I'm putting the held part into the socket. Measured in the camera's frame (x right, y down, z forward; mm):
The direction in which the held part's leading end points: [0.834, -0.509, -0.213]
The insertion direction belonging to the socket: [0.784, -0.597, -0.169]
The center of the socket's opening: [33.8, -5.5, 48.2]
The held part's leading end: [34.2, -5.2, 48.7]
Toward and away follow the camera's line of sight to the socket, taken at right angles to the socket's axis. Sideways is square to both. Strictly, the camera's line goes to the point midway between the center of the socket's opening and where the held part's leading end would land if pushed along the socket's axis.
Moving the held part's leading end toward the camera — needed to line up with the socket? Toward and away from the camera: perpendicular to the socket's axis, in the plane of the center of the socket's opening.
Yes

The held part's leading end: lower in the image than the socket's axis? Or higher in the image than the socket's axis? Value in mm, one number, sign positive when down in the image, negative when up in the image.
0

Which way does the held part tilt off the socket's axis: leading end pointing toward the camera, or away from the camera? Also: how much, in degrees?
Toward, 1°

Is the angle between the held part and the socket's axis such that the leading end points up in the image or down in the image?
Down
